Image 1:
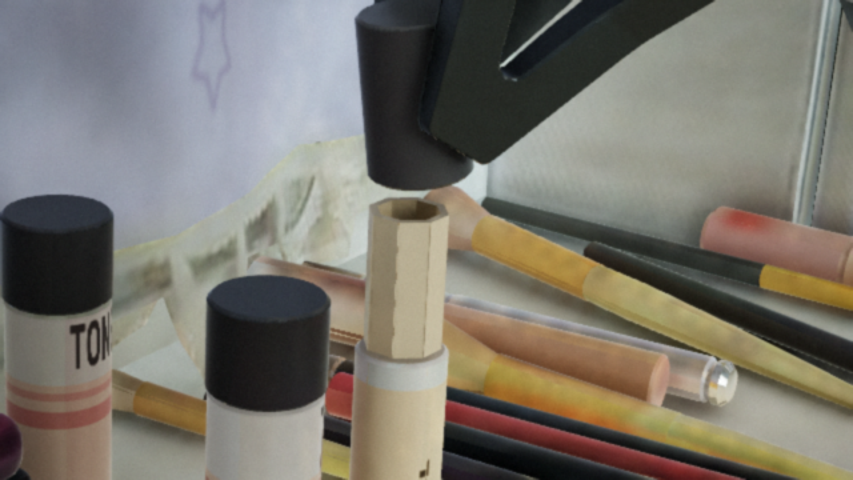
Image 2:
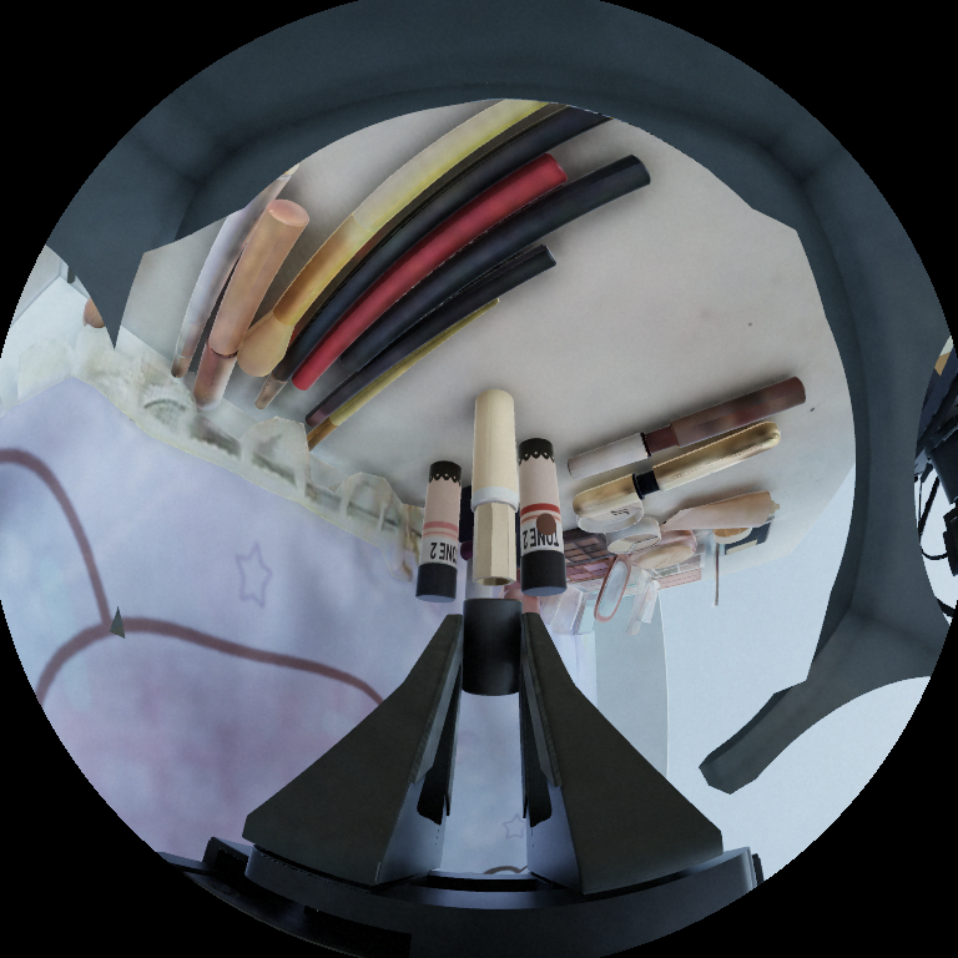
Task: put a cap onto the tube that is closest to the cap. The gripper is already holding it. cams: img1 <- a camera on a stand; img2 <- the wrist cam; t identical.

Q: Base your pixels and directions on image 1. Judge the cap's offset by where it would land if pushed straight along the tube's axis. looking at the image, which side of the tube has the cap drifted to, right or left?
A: right
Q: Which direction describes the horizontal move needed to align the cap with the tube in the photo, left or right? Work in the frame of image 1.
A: Left
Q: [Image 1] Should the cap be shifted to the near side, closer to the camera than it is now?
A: Yes
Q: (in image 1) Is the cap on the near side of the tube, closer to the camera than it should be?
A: No
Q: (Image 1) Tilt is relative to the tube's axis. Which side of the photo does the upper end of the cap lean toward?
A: The left.
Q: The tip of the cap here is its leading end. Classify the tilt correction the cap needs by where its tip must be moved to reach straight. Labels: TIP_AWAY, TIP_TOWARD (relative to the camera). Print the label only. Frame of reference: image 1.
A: TIP_TOWARD
